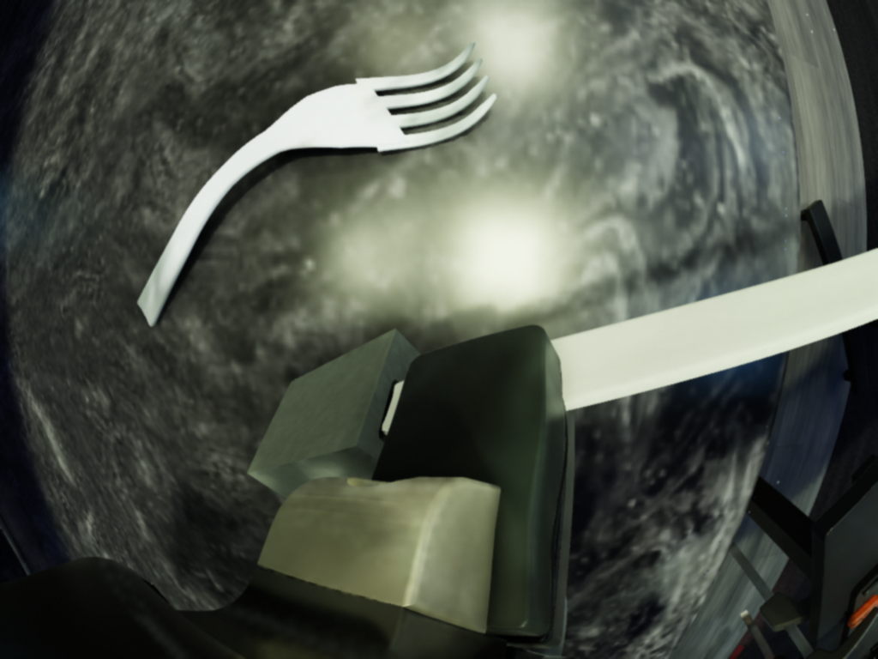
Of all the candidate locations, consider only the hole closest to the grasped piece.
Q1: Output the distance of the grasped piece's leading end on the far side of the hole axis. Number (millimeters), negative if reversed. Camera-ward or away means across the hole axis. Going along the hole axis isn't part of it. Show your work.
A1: Leading end at (393, 410), hole at (393, 412)
Gap along the axis ≈ 5.4 mm
Pushed straight in, it lands at (371, 418)
Its miss has a component of 22.9 px to the near side
Scale that way ≈ 3.68 px/mm
Offset = 22.9 / 3.68 = 6.2 mm
Final answer: -6.2
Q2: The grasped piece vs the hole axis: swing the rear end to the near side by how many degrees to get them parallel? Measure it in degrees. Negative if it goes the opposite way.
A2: 3
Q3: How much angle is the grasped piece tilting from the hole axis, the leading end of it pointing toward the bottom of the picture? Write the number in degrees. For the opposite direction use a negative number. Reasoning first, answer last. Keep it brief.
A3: Leading end at (393, 410)
50 mm back along its center line: (717, 336)
If it were straight, that would be at (706, 288)
The difference has a component of 49.7 px toward the bottom of the picture
At about 8.1 px/mm, that's 49.7 / 8.1 = 6.1 mm
Its rear end leans asin(6.1 / 50) = 7° that way, so its leading end points toward the top of the picture
Final answer: -7
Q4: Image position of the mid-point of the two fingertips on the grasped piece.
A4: (494, 373)
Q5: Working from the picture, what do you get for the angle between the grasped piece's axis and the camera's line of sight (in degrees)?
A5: 53°
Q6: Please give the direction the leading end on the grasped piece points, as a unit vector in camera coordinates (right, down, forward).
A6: [-0.85, 0.25, 0.46]
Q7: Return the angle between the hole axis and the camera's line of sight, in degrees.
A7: 50°
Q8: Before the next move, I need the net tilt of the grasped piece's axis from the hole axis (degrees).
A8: 8°
